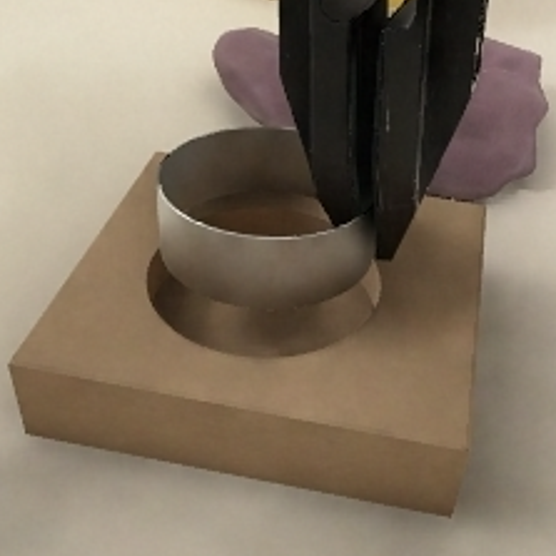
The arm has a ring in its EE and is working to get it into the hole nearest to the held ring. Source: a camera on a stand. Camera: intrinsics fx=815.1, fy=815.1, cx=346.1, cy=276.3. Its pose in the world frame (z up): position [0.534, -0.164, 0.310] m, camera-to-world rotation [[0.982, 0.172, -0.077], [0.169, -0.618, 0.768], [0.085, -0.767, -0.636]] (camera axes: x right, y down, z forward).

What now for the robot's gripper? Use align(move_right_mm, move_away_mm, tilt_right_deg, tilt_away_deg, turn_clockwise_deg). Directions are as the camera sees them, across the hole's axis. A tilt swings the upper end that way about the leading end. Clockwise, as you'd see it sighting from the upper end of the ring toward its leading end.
align(-0.5, -9.1, 0, -3, 0)

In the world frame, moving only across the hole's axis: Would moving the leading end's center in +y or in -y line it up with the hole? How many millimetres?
9.0 mm -y

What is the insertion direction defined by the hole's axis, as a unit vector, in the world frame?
[0.00, 0.00, -1.00]

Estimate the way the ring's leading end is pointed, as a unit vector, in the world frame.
[0.01, -0.06, -1.00]
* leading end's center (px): (268, 243)
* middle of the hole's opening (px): (265, 275)
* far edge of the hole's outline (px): (267, 208)
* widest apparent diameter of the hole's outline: 234 px
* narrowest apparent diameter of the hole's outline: 149 px
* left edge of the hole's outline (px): (147, 271)
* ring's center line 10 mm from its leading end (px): (269, 205)
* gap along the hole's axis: 1.6 mm
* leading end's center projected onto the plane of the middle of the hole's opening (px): (268, 249)
